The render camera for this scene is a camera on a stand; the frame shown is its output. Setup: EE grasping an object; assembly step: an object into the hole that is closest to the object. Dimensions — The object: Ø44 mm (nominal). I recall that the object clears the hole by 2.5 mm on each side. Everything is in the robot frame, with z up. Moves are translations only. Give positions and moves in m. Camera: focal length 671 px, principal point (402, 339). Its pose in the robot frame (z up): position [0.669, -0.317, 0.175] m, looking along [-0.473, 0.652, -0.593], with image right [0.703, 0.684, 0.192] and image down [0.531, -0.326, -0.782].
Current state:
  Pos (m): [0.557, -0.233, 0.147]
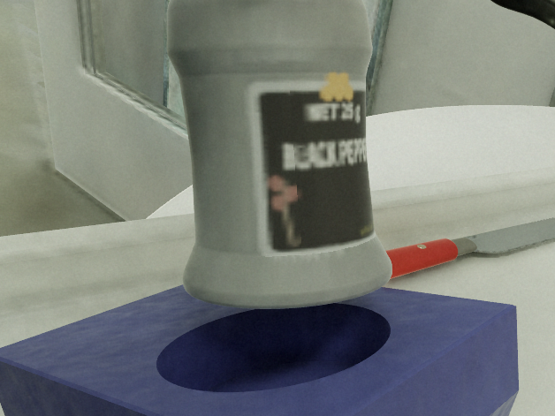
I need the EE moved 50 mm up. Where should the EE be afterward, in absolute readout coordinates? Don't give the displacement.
[0.557, -0.233, 0.197]
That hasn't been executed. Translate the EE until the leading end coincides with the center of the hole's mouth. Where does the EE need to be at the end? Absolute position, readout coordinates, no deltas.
[0.563, -0.240, 0.137]
